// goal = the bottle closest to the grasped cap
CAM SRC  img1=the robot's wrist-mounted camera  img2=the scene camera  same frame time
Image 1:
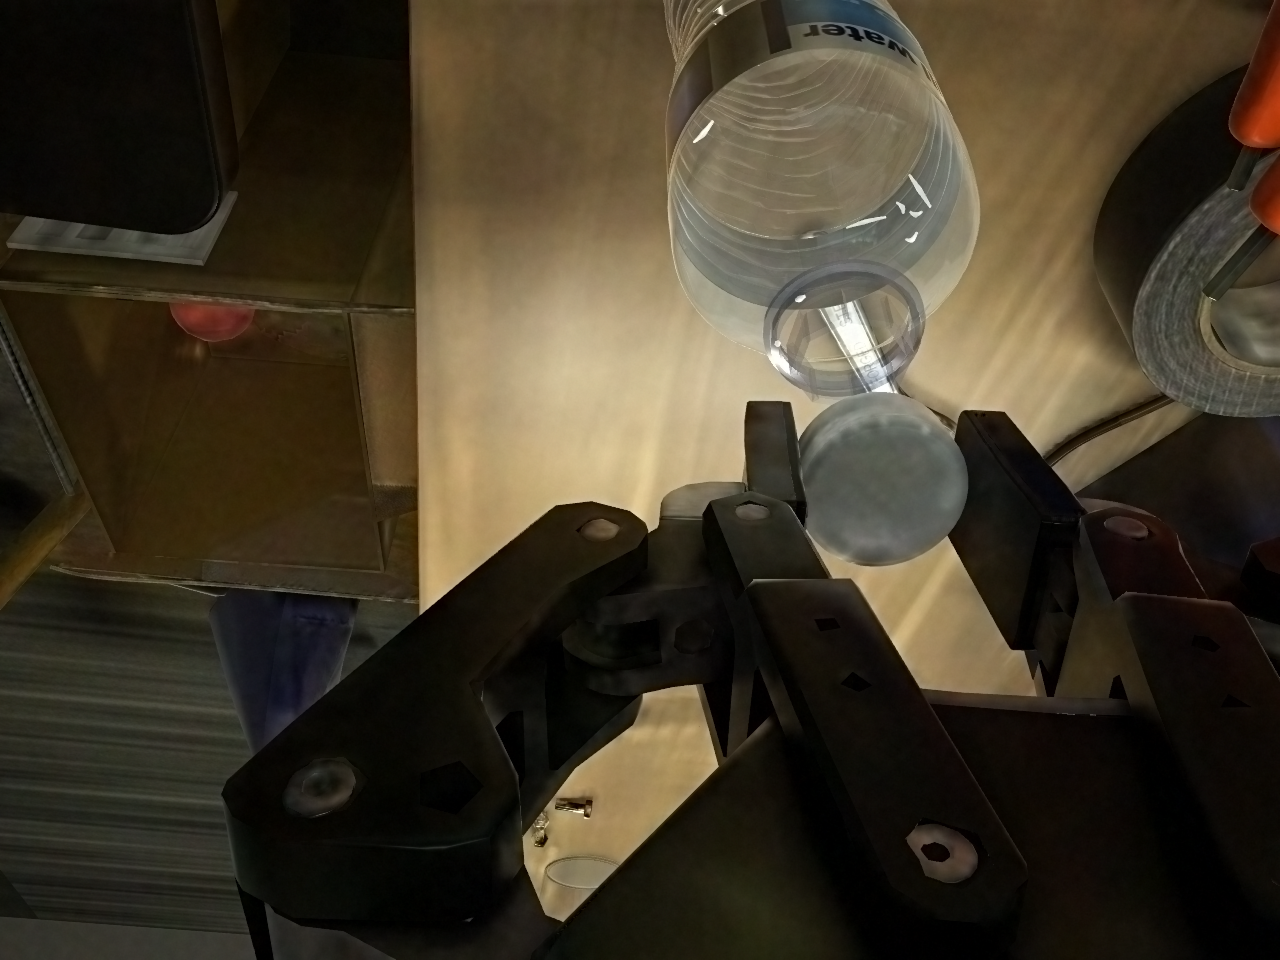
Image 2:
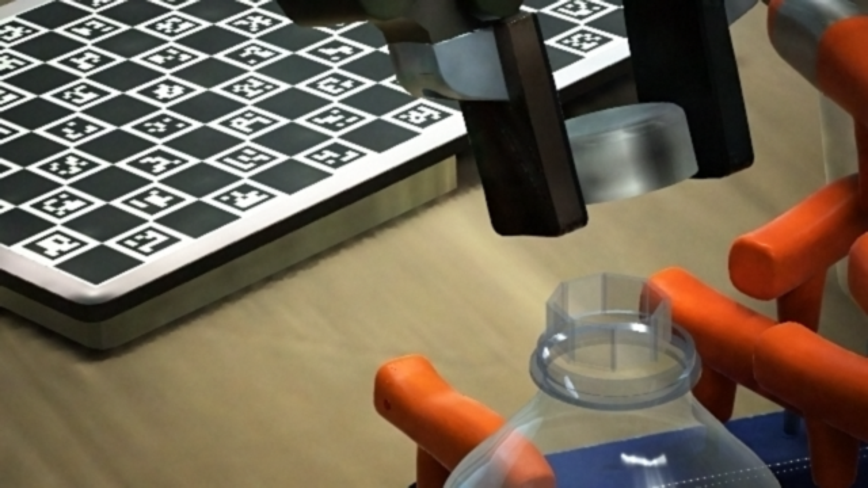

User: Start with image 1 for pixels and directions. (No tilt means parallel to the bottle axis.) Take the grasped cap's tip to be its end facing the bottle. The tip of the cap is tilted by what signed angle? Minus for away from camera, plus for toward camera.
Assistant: -19°

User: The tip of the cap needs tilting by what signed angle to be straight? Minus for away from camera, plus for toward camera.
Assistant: +19°

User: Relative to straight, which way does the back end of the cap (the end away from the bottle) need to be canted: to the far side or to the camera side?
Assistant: Far side

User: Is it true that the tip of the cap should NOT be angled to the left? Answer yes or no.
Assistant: yes

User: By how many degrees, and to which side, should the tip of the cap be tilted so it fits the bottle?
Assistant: 4° to the right

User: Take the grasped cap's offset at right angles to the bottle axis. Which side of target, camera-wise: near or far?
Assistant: Far.
